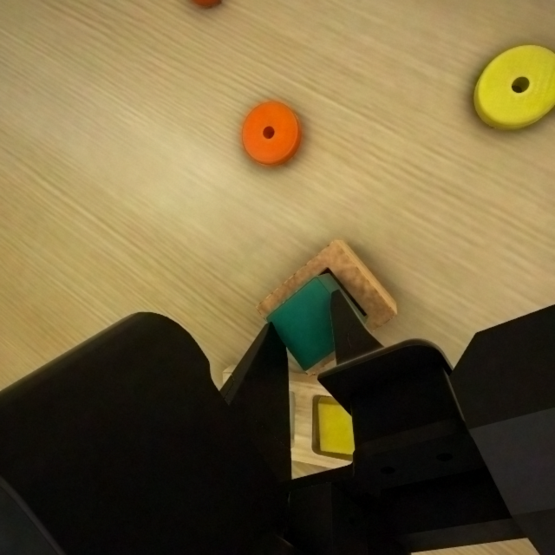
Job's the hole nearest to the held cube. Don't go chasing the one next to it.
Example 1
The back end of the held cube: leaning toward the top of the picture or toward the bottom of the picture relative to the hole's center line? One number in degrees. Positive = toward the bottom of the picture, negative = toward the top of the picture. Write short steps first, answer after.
Leading end at (323, 315)
20 mm back along its center line: (312, 323)
If it were straight, that would be at (316, 324)
The difference has a component of 0.8 px toward the top of the picture
At about 2.07 px/mm, that's 0.8 / 2.07 = 0.4 mm
Its back end leans asin(0.4 / 20) = 1° that way, so its leading end points toward the bottom of the picture
Answer: -1
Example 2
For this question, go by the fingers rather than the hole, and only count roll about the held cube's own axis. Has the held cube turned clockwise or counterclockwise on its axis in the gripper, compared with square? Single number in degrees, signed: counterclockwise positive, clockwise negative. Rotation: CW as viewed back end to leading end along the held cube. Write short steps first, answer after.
Across its leading end, its midline runs from (305, 291) to (343, 340)
Square in the fingers, that would run from (310, 288) to (337, 343)
So it's rolled about 12° counterclockwise
Answer: +12
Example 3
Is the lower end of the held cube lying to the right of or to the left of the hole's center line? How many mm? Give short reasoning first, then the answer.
Leading end at (323, 315), hole at (321, 311)
Gap along the axis ≈ 2.8 mm
Pushed straight in, it lands at (324, 314)
Its miss has a component of 2.9 px right
Scale that way ≈ 1.85 px/mm
Offset = 2.9 / 1.85 = 1.6 mm
Answer: right, 1.6 mm
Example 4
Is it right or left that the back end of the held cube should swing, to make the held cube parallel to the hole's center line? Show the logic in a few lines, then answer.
Leading end at (323, 315)
20 mm back along its center line: (312, 323)
If it were straight, that would be at (316, 324)
The difference has a component of 3.6 px left
At about 2.08 px/mm, that's 3.6 / 2.08 = 1.7 mm
Its back end leans asin(1.7 / 20) = 5° that way, so its leading end points right
Answer: right
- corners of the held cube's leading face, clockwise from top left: (283, 309), (329, 272), (368, 321), (318, 357)
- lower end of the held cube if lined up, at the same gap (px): (320, 312)
